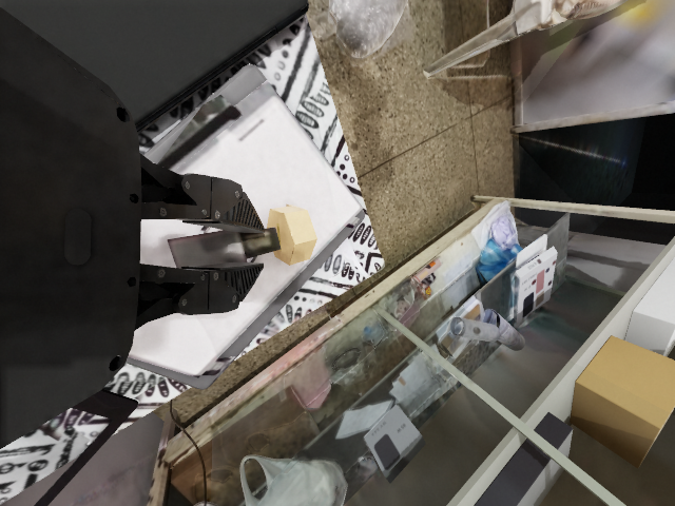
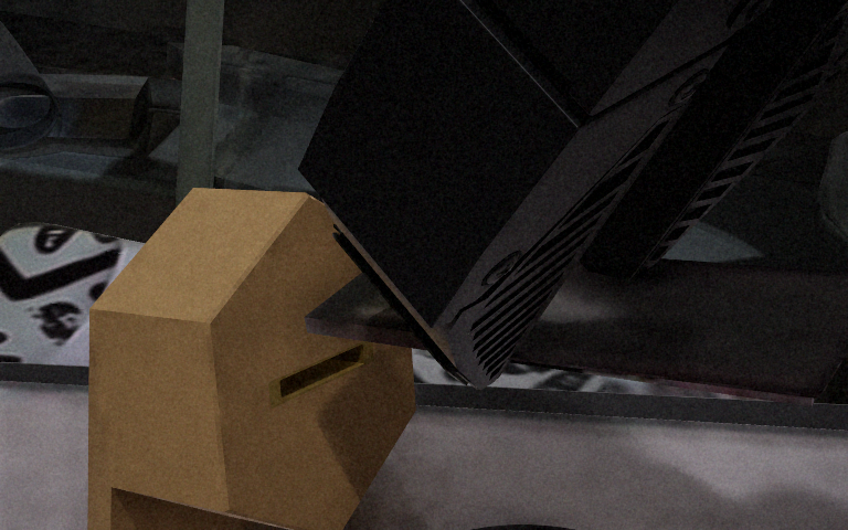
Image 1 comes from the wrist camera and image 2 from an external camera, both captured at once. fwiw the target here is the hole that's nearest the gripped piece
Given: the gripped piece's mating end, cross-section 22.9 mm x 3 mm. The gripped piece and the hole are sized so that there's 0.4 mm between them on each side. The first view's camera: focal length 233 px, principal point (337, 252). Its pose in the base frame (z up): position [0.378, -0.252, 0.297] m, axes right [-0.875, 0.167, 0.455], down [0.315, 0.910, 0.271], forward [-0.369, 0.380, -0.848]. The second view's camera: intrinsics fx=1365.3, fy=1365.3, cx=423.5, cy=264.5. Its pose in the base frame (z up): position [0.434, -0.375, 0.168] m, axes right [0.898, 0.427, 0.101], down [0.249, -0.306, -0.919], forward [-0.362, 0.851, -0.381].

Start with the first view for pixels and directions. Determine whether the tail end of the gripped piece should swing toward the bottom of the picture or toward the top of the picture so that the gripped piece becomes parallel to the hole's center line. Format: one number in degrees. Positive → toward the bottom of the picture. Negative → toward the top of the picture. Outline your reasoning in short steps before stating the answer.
Leading end at (278, 238)
50 mm back along its center line: (224, 250)
If it were straight, that would be at (224, 250)
The difference has a component of 0.3 px toward the bottom of the picture
At about 1.19 px/mm, that's 0.3 / 1.19 = 0.3 mm
Its tail end leans asin(0.3 / 50) = 0° that way
Final answer: 0
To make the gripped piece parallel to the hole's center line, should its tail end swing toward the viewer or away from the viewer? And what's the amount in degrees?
0°
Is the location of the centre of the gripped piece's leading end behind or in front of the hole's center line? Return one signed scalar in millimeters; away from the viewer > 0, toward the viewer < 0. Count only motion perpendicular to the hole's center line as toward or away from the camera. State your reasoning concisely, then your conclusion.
The first view: leading end at (278, 238), hole at (279, 237)
The second view: leading end at (339, 295), hole at (323, 371)
Let g be the gap along the axis, d the offset away from the first view's camera, and s the offset downward in the first view
s ≈ 0.8 mm
In the first view it looks 0.8 mm out along the axis: 0.91 g + 0.42 d = 0.8
In the second view it looks -12.8 mm across the axis (down is positive): 0.77 d - 0.64 s = -12.8
Solving: g = 8.2 mm, d = -16.0 mm
Final answer: -16.0
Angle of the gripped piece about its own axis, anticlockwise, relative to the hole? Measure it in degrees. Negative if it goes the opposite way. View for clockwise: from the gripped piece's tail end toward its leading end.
11
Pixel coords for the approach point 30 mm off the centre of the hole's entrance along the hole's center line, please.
(251, 243)
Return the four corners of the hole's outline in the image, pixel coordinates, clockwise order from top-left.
(277, 225), (278, 226), (281, 248), (279, 247)
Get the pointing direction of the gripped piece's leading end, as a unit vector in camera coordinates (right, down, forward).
[0.75, -0.25, 0.61]
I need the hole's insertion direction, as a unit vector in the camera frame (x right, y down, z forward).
[0.76, -0.24, 0.61]
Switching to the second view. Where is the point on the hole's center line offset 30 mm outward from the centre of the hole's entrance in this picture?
(468, 391)
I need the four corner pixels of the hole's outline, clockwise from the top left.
(279, 380), (362, 343), (364, 363), (281, 401)
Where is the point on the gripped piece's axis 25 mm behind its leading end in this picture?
(466, 306)
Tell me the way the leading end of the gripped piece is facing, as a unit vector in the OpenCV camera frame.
[-0.83, -0.05, 0.56]
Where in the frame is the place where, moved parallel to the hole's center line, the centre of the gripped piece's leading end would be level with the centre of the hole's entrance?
(300, 292)
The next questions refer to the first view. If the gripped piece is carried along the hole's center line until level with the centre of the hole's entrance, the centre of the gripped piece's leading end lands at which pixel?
(286, 236)
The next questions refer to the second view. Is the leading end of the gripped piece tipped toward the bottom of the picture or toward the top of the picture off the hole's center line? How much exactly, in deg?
1° down
